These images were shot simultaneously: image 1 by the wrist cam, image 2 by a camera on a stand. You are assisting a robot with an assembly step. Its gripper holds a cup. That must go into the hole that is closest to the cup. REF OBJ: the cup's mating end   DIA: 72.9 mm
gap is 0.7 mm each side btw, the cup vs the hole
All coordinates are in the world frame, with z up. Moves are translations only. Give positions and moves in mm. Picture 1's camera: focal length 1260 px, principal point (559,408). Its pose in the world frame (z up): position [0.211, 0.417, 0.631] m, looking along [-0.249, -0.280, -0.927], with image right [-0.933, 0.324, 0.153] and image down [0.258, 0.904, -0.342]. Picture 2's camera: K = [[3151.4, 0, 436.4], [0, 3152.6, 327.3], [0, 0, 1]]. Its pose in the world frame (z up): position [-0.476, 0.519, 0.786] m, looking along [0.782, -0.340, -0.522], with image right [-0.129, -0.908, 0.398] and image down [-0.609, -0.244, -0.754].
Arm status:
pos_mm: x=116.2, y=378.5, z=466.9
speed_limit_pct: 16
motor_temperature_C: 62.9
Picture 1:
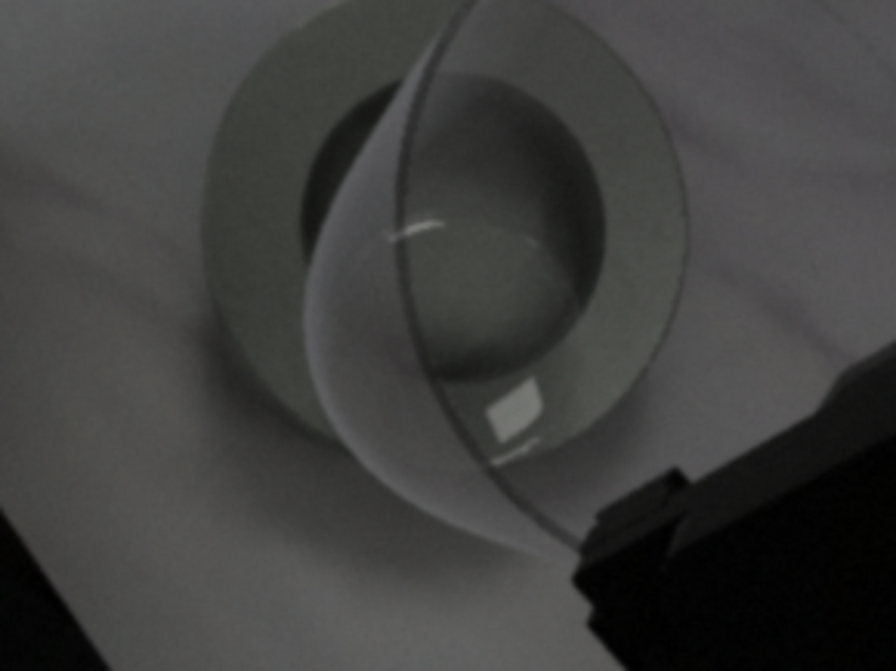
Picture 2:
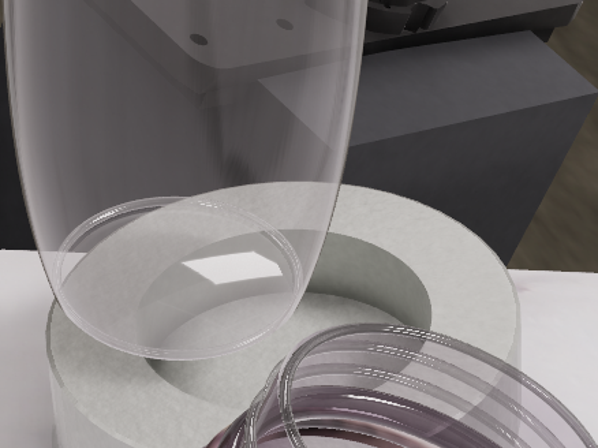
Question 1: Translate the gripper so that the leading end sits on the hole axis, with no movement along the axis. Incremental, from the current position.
x=-8.4, y=-22.9, z=10.6
